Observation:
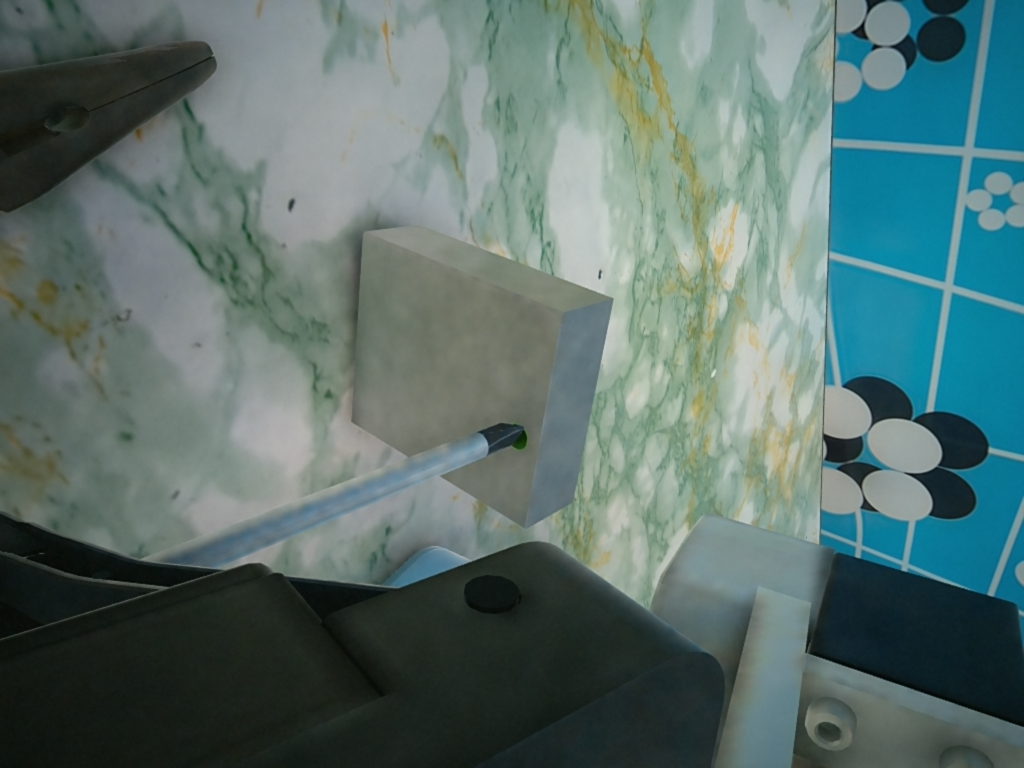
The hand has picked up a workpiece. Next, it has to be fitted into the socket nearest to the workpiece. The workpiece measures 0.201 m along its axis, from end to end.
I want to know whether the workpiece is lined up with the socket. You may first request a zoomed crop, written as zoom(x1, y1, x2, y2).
zoom(430, 300, 590, 460)
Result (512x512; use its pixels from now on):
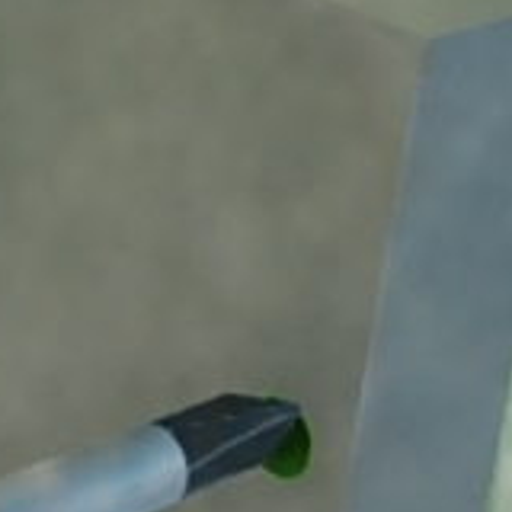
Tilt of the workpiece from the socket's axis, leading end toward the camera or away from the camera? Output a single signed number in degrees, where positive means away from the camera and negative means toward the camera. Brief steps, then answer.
If it were straight, the workpiece would be seen about 44° from end-on
It's seen about 45° from end-on
Its back end leans 45 - 44 = 1° away from the camera, so its leading end points toward the camera
So: -1
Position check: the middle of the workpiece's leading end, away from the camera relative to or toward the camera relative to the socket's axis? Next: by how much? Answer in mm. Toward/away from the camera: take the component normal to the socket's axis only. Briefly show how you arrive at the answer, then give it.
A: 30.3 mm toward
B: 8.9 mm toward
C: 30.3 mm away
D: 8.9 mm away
Leading end at (295, 409), socket at (278, 437)
Gap along the axis ≈ 6.1 mm
Pushed straight in, it lands at (346, 387)
Its miss has a component of 82.4 px toward the camera
Scale that way ≈ 9.28 px/mm
Offset = 82.4 / 9.28 = 8.9 mm
So: B
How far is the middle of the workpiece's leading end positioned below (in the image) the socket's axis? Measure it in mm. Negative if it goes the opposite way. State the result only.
-1.5
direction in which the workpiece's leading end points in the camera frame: [0.66, -0.22, 0.71]
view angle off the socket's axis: 45°
